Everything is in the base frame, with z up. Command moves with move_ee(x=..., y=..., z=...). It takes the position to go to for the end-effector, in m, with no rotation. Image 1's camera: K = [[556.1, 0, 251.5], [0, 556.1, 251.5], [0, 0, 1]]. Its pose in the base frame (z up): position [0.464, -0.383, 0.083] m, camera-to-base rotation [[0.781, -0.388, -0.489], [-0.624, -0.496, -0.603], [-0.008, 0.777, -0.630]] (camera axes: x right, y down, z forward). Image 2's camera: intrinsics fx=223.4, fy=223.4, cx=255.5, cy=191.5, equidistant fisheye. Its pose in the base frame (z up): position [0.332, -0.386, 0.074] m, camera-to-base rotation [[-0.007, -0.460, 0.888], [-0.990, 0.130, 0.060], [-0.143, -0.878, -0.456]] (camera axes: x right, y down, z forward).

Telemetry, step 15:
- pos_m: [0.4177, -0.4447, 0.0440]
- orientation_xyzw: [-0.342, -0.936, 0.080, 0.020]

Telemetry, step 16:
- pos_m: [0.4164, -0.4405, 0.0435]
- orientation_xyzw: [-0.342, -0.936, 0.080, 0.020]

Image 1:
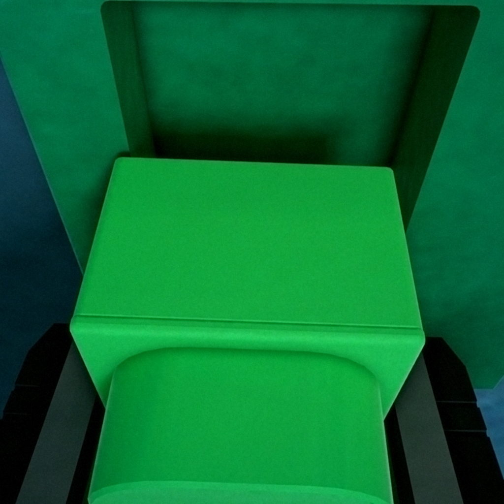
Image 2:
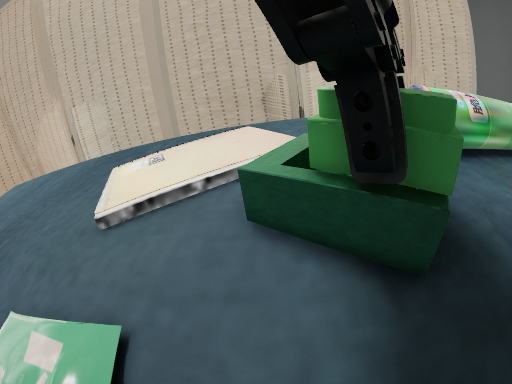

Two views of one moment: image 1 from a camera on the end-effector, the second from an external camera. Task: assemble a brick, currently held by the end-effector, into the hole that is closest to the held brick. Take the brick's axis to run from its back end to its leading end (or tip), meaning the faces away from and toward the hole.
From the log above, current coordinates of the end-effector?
[0.4164, -0.4405, 0.0435]
